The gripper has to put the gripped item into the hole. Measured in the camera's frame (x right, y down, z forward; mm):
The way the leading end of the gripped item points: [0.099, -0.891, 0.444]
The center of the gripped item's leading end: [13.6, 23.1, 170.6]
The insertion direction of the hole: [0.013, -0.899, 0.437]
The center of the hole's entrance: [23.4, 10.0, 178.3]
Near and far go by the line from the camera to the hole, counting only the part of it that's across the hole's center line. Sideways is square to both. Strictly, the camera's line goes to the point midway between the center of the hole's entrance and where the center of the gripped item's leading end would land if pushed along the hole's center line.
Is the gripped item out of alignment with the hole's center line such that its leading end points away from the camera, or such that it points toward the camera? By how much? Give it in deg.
Away, 1°
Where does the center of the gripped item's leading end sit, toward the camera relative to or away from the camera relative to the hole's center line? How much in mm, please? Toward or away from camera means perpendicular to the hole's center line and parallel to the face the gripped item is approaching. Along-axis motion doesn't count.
Toward, 2.2 mm
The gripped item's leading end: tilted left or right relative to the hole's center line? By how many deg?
Right, 5°
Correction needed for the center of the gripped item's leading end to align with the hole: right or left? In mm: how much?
Right, 9.3 mm
